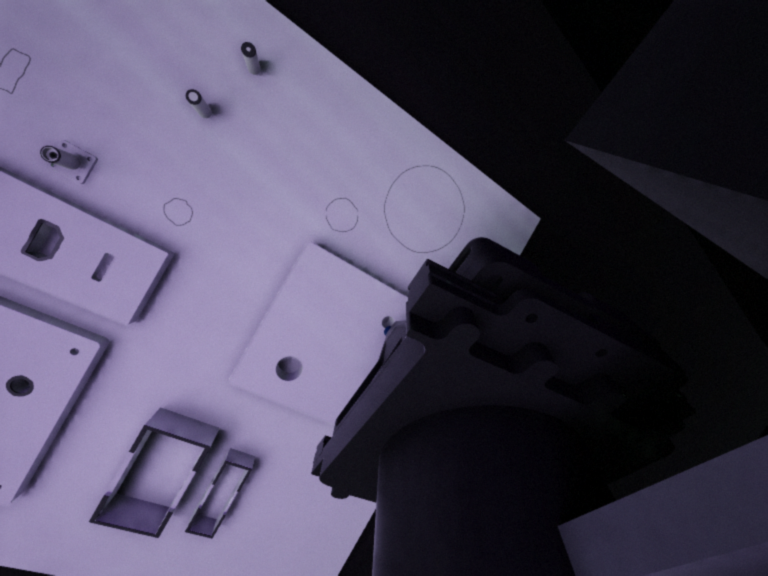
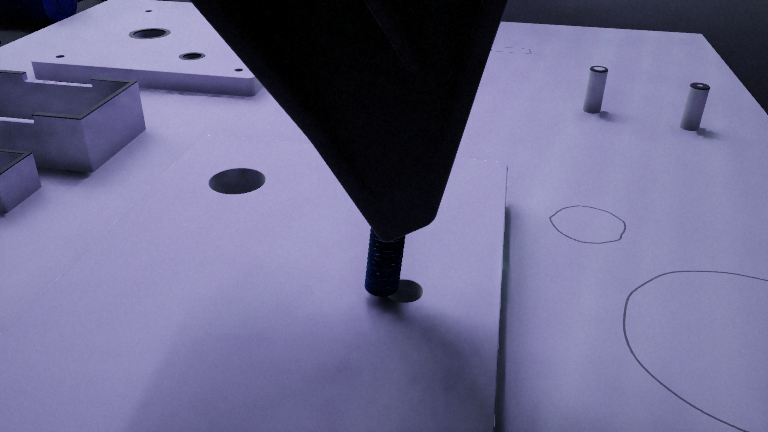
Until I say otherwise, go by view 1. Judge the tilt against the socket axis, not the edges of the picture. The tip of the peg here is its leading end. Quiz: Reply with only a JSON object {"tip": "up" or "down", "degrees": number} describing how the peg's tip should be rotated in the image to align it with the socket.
{"tip": "up", "degrees": 3.9}
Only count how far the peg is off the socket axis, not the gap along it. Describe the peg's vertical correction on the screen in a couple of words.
Move it up
